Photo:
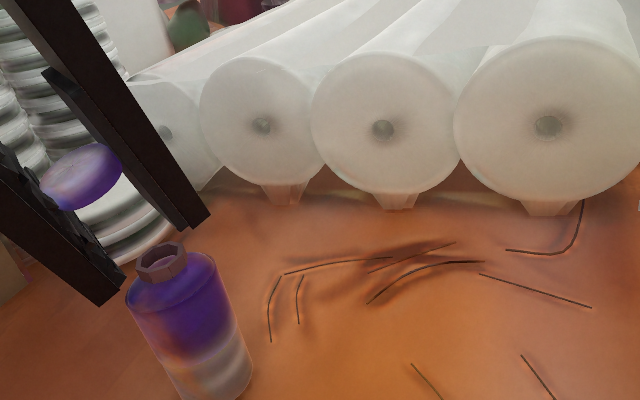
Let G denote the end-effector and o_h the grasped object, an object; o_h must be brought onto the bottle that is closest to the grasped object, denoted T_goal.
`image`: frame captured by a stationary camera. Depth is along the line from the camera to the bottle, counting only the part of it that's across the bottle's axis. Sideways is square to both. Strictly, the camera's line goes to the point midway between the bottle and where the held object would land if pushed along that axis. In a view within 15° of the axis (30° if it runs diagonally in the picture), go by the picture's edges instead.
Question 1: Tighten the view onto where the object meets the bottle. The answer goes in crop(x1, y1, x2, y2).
crop(0, 130, 240, 370)
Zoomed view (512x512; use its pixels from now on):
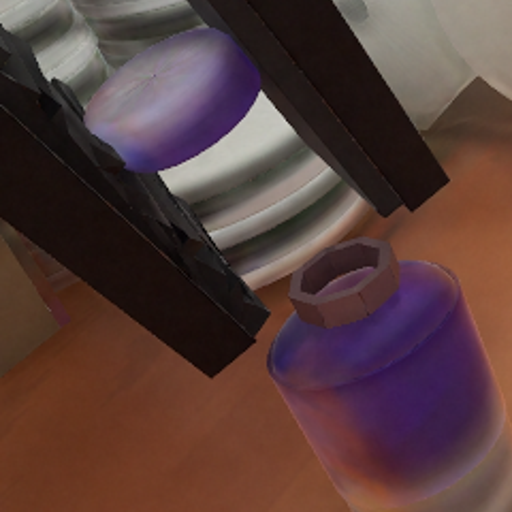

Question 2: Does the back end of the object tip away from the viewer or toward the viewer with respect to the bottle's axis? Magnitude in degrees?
9° toward

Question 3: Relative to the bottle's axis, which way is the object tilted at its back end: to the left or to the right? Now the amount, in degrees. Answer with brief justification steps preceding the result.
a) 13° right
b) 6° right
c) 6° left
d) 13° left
Leading end at (194, 120)
10 mm back along its center line: (136, 56)
If it were straight, that would be at (154, 42)
The difference has a component of 21.7 px to the left
At about 10.06 px/mm, that's 21.7 / 10.06 = 2.2 mm
Its back end leans asin(2.2 / 10) = 13° that way, so its leading end points to the right
So: d
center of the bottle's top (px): (340, 269)
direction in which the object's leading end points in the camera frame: [0.30, 0.67, 0.68]
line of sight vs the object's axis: 62°
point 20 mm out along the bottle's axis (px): (275, 134)
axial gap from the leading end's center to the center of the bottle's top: 23.8 mm
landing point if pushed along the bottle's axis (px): (279, 280)
